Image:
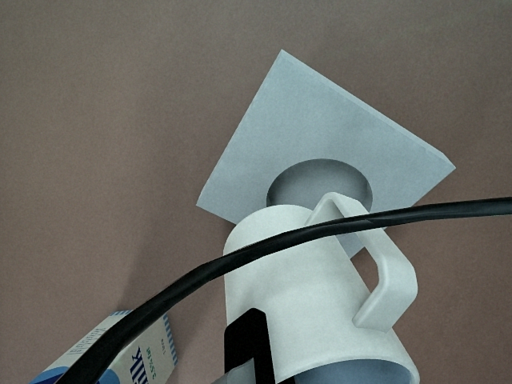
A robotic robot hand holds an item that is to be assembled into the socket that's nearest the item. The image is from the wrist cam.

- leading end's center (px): (277, 248)
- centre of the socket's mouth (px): (318, 204)
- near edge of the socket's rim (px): (318, 158)
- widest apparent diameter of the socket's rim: 107 px
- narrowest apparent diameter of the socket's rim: 83 px
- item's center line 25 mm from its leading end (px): (286, 274)
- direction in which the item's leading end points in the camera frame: [-0.15, -0.51, 0.85]
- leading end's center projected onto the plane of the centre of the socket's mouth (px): (279, 218)

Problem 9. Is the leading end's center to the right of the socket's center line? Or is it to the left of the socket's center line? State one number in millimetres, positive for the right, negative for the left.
-30.9

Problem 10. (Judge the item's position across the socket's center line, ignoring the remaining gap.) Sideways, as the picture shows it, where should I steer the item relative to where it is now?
Further right

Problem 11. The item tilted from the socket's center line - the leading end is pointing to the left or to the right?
left

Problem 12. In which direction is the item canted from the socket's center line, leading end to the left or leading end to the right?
left

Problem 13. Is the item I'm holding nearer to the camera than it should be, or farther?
It's farther than it should be.

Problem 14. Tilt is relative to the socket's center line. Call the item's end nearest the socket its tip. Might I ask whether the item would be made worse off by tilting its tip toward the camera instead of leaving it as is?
No

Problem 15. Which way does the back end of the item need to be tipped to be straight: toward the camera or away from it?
The back end needs to be tipped away from the camera.
